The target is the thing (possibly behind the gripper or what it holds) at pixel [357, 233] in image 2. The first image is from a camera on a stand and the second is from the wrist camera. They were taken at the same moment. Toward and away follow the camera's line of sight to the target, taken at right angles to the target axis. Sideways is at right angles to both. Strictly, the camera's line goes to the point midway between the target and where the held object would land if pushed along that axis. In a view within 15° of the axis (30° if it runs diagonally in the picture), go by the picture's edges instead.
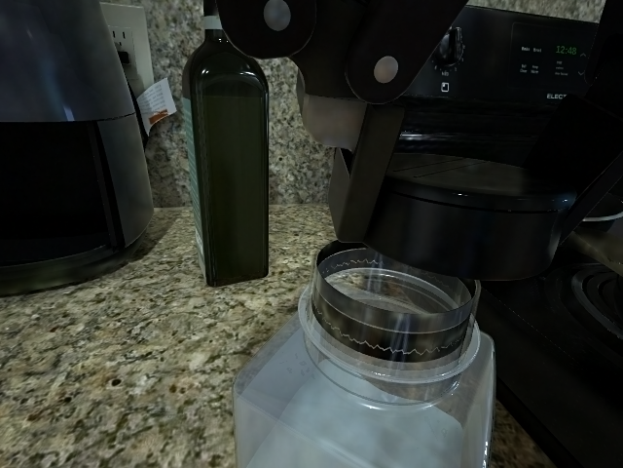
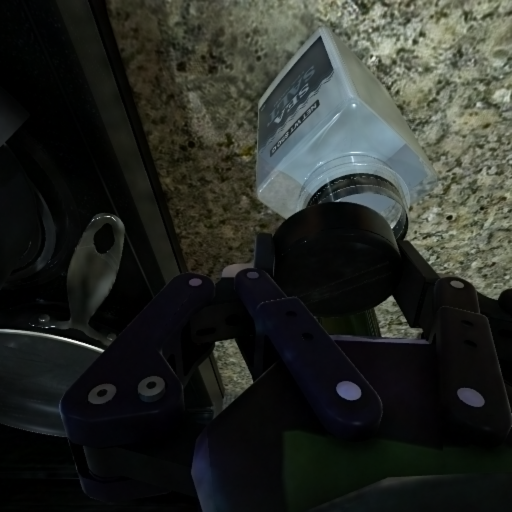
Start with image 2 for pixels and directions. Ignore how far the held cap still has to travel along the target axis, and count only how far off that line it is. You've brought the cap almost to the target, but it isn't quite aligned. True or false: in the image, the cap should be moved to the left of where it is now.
False
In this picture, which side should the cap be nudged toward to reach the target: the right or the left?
It should be nudged toward the right.
